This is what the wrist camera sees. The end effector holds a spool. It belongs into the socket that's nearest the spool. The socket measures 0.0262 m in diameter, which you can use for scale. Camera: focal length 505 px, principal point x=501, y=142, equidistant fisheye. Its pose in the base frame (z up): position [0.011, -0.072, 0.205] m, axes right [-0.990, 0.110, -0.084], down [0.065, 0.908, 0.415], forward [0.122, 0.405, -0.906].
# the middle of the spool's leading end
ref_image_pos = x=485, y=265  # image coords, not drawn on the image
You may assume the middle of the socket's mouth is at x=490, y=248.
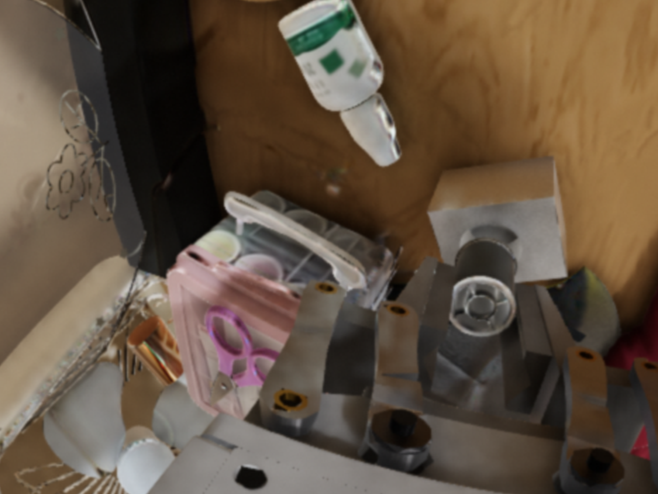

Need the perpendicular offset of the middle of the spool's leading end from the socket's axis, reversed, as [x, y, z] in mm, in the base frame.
[-0.9, -0.4, 0.0]
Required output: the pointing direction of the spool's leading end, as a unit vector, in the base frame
[0.08, 0.20, -0.98]
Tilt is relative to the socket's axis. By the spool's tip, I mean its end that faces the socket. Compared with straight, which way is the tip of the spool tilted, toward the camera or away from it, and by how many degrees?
Away from the camera, 12°
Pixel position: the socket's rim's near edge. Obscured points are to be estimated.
x=495, y=223
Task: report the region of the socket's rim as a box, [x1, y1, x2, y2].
[459, 222, 522, 272]
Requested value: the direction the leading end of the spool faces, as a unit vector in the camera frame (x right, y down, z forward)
[0.02, -0.22, 0.98]
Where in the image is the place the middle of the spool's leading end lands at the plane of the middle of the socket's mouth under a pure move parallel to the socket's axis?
x=488, y=249
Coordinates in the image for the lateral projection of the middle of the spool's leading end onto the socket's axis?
x=488, y=264
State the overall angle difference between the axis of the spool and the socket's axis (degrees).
12
